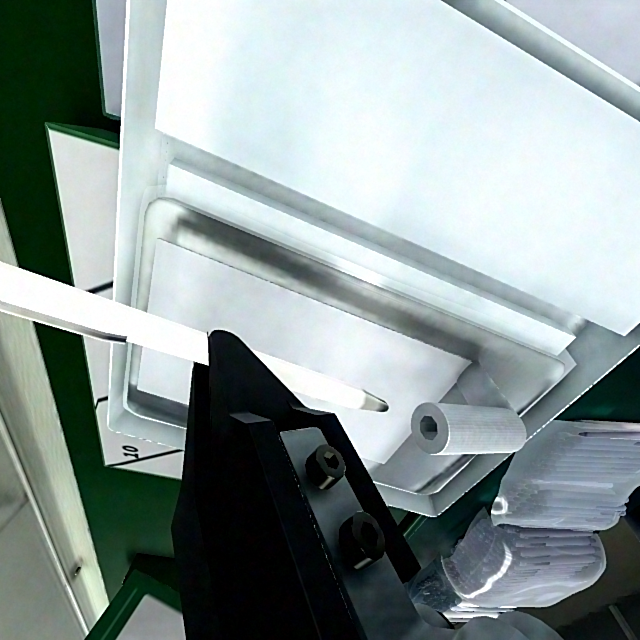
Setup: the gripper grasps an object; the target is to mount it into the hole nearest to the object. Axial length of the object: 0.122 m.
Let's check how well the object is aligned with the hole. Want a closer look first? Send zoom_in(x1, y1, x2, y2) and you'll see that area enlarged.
zoom_in(310, 300, 490, 480)
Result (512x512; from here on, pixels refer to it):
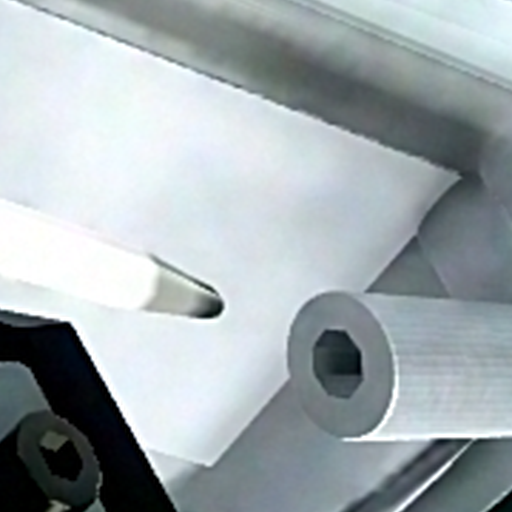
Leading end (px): (216, 306)
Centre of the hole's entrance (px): (336, 363)
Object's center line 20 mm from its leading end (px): (95, 266)
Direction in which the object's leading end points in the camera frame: [0.81, 0.37, 0.45]
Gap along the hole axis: 23.8 mm
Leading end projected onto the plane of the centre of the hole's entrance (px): (350, 314)
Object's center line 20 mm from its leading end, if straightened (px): (81, 298)
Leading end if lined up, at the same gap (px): (201, 360)
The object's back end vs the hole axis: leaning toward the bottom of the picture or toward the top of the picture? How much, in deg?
10° up
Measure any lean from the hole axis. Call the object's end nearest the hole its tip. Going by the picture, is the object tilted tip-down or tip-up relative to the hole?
tip-down
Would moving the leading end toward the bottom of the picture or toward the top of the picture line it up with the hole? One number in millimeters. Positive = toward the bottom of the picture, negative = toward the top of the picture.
+6.6
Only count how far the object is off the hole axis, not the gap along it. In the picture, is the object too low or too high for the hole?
It's too high in the picture.
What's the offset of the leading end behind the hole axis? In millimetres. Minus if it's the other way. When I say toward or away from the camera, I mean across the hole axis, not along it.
-3.2
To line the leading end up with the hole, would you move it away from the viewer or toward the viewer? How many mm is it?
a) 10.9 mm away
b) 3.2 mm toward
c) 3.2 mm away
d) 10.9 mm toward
c
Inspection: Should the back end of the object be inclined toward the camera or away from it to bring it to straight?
The back end should be inclined 6° away from the camera.
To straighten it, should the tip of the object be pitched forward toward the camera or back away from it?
The tip should be pitched forward toward the camera.
